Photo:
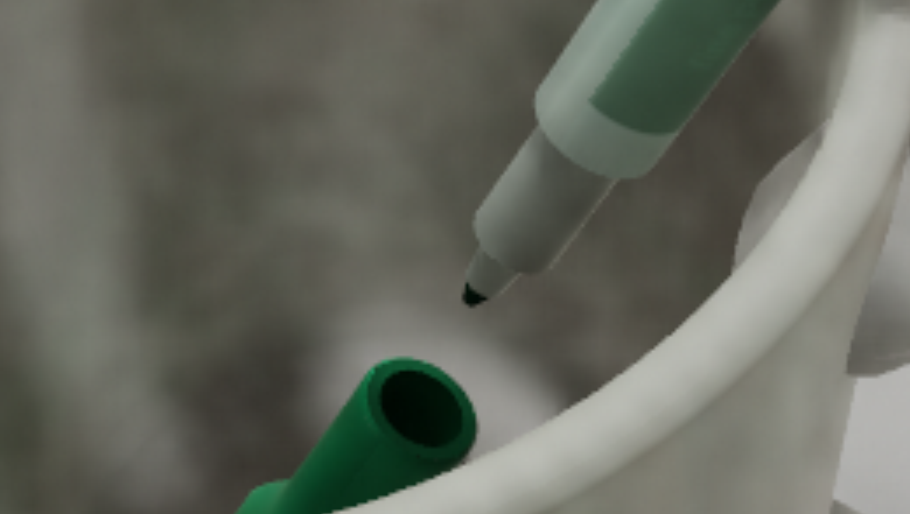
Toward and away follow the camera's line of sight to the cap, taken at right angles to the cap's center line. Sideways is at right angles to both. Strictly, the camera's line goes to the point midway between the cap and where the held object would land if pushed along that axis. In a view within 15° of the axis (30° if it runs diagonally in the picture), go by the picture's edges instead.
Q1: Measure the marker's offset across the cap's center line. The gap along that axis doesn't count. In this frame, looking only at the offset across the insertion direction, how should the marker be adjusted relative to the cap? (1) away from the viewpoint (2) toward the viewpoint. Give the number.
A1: 2

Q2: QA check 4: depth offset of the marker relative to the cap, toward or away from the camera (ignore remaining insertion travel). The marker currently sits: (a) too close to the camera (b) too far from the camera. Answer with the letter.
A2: b

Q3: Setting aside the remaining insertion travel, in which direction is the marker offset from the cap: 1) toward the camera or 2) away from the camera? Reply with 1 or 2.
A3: 2
